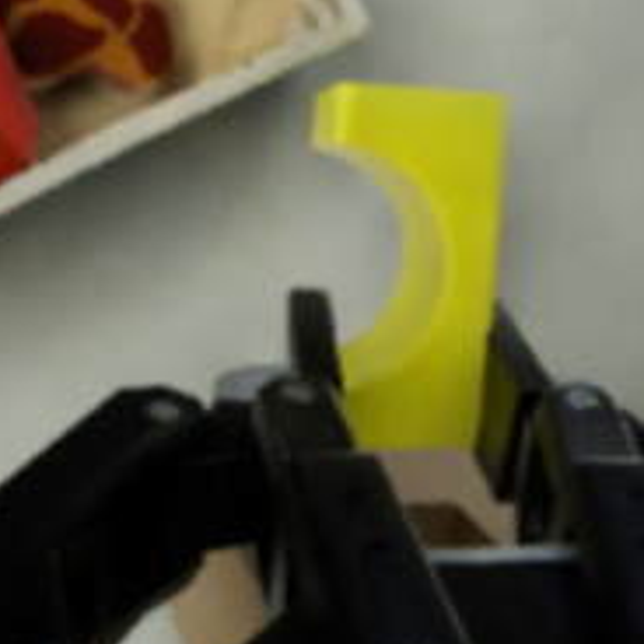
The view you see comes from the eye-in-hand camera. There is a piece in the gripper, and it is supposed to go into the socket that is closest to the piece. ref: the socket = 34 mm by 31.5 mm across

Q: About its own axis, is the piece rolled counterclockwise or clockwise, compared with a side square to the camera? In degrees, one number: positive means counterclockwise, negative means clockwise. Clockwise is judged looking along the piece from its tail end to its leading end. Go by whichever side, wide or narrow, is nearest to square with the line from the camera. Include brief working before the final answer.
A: Across its leading end, its midline runs from (307, 423) to (466, 427)
Square to the camera, that would run from (307, 419) to (469, 432)
So it's rolled about 12° counterclockwise
=> 12
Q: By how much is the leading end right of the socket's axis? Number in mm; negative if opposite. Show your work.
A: Leading end at (388, 426), socket at (418, 535)
Gap along the axis ≈ 22.3 mm
Pushed straight in, it lands at (376, 535)
Its miss has a component of 42.2 px left
Scale that way ≈ 5.09 px/mm
Offset = 42.2 / 5.09 = 8.3 mm
=> -8.3
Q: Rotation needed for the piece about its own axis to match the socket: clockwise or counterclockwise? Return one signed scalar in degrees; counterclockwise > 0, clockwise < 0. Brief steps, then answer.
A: Across its leading end, its midline runs from (307, 423) to (466, 427)
Matched to the socket, that would run from (310, 427) to (461, 423)
So it's rolled about 11° clockwise
=> 11
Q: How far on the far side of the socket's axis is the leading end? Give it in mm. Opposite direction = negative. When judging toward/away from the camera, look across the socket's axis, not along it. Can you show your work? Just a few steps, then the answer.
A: Leading end at (388, 426), socket at (418, 535)
Gap along the axis ≈ 22.3 mm
Pushed straight in, it lands at (376, 535)
Its miss has a component of 4.5 px toward the camera
Scale that way ≈ 1.9 px/mm
Offset = 4.5 / 1.9 = 2.4 mm
=> -2.4
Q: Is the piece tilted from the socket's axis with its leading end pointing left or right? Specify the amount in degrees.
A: 1° right
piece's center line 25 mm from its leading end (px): (399, 294)
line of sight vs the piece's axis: 75°
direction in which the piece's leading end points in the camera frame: [-0.05, 0.99, 0.15]
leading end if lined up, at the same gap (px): (432, 427)
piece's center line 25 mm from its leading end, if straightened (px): (401, 294)
